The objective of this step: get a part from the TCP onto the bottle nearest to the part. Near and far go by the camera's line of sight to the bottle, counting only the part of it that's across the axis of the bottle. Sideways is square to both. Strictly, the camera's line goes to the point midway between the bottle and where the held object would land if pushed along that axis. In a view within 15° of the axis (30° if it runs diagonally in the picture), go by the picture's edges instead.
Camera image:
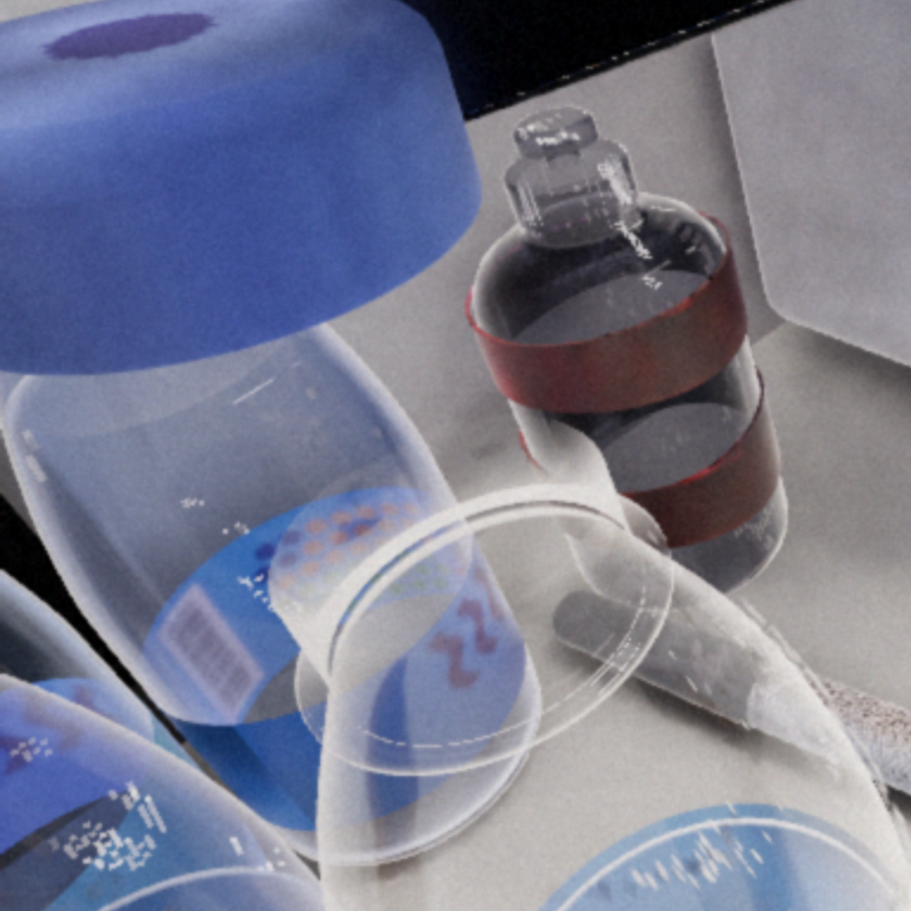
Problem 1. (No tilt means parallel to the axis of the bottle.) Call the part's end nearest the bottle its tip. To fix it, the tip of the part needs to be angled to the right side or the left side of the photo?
It needs to be angled to the right side.

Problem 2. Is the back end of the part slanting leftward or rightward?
It slants rightward.
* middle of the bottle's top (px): (488, 604)
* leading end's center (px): (230, 240)
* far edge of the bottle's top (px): (435, 511)

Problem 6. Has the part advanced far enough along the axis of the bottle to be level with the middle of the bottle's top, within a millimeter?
no
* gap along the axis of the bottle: 38.5 mm
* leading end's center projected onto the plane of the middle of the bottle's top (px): (448, 631)
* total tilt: 4 degrees
